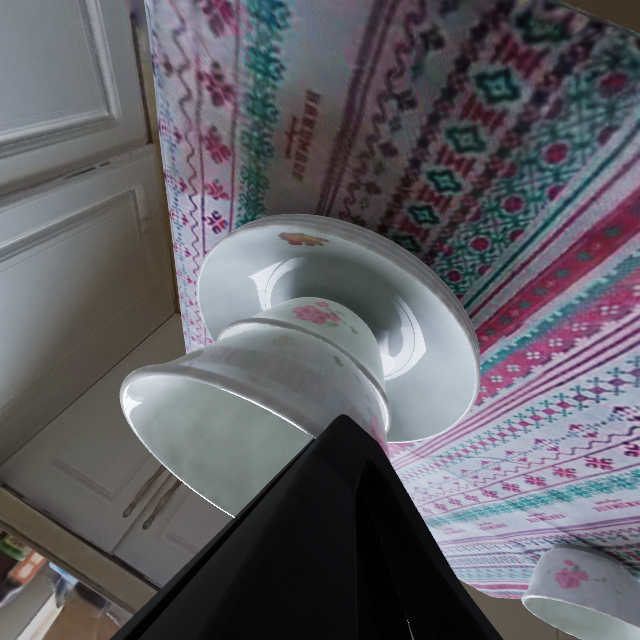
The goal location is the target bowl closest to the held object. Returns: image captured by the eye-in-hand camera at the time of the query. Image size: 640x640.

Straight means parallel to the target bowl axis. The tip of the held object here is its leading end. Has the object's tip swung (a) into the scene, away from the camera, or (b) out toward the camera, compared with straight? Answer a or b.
a
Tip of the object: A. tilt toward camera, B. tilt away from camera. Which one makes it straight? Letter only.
A
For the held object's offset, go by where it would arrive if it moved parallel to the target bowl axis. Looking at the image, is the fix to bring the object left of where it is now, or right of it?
The fix is to bring it left.
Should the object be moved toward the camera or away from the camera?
away from the camera
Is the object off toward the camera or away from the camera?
toward the camera
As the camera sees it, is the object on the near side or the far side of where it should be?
the near side
